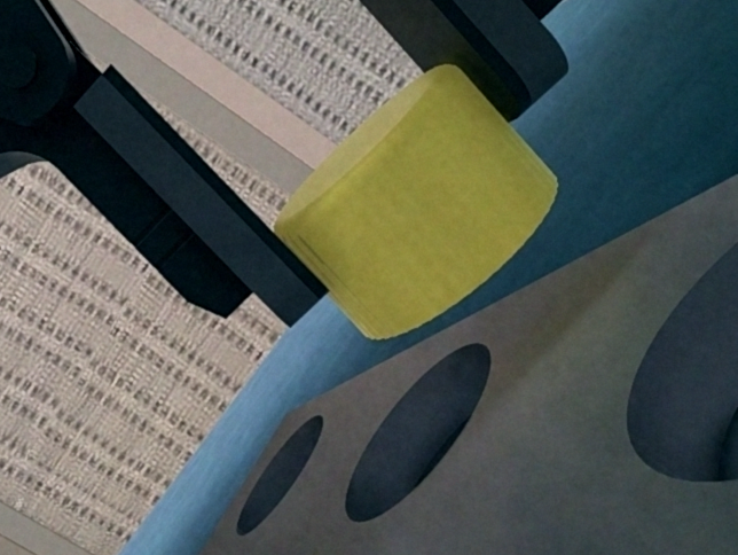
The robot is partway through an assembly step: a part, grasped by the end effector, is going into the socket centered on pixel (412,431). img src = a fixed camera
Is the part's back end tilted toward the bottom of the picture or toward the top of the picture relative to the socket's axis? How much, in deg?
11° up

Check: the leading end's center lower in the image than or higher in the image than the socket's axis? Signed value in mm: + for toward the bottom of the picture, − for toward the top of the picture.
-22.1

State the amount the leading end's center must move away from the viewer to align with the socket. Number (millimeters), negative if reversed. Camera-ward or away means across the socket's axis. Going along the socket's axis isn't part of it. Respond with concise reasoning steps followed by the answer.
Leading end at (453, 258), socket at (412, 431)
Gap along the axis ≈ 12.1 mm
Pushed straight in, it lands at (527, 311)
Its miss has a component of 12.2 px toward the viewer
Scale that way ≈ 2.37 px/mm
Offset = 12.2 / 2.37 = 5.1 mm
Answer: 5.1

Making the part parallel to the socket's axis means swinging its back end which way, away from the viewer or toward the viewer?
away
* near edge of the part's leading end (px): (495, 274)
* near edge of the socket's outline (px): (438, 463)
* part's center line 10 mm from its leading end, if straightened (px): (392, 214)
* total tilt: 12°
